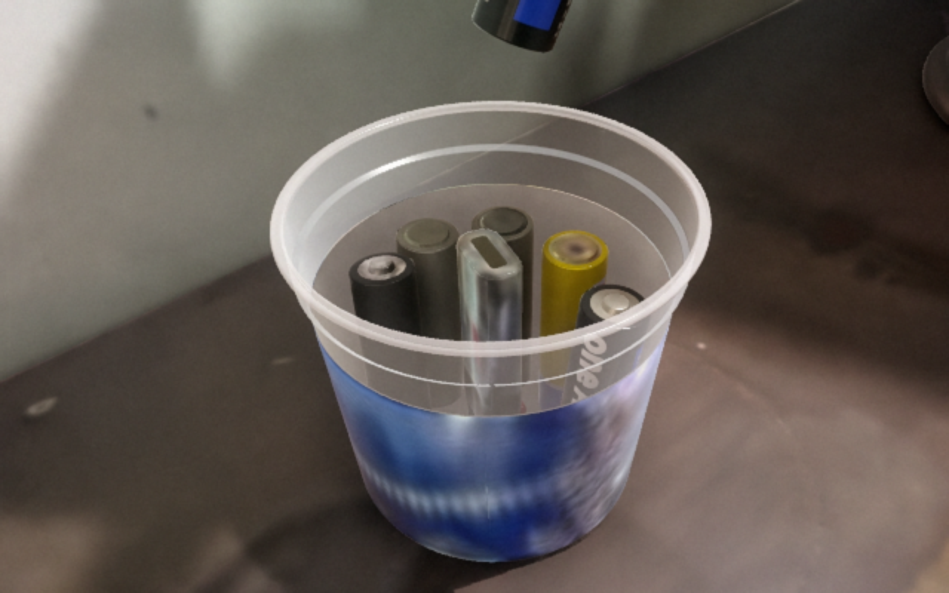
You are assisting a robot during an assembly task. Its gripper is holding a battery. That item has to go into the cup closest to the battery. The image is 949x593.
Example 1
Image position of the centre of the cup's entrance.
[488, 200]
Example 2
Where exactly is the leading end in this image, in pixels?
[510, 37]
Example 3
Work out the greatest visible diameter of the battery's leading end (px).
87
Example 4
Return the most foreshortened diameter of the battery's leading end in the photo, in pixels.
18
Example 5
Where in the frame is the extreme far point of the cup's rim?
[489, 105]
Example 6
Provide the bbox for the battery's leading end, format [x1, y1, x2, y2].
[470, 19, 551, 55]
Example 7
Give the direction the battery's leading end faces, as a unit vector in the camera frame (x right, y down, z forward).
[-0.34, 0.81, 0.48]
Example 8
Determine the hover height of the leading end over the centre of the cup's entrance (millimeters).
31.4
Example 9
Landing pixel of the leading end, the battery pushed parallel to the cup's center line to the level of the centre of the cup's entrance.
[511, 198]
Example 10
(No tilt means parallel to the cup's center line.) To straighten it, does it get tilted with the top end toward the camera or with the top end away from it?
Top toward
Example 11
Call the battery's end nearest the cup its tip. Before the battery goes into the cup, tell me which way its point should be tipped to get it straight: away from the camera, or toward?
Away
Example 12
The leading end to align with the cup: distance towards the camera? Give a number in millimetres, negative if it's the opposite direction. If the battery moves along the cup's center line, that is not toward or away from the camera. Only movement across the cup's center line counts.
0.5
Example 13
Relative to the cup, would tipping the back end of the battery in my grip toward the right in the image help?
No
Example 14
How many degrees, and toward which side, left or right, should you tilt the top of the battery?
21 degrees, left
